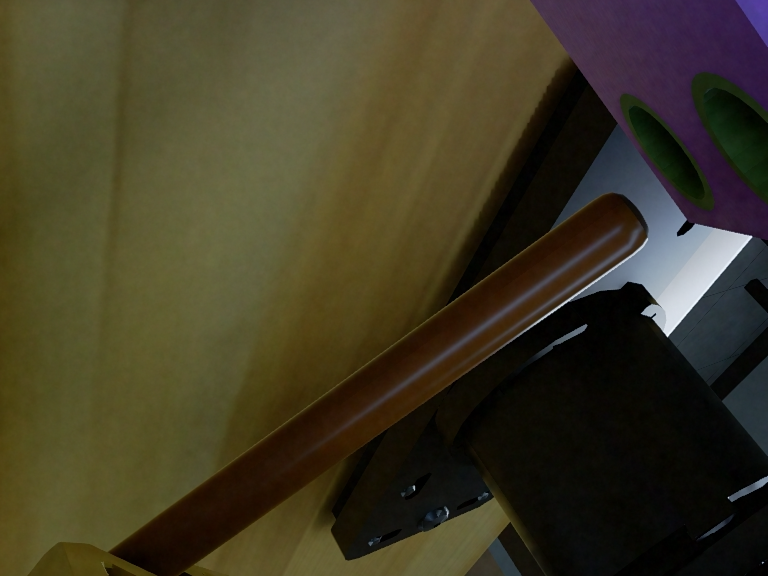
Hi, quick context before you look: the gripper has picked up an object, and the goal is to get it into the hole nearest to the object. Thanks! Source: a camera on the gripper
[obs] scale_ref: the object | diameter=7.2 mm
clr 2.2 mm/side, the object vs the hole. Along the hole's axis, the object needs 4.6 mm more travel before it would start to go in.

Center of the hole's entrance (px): (665, 152)
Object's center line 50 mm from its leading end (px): (267, 474)
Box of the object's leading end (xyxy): [617, 184, 657, 236]
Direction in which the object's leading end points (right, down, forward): [0.80, -0.59, -0.11]
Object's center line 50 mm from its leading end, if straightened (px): (270, 481)
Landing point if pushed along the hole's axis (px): (673, 184)
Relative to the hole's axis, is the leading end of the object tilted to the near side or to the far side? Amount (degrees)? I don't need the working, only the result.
0°
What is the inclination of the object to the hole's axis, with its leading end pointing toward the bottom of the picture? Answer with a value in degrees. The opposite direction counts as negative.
1
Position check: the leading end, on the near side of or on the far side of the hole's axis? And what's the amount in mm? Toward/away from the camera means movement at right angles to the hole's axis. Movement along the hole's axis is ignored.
Far side, 6 mm
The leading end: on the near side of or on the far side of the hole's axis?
Far side
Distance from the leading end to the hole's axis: 6 mm
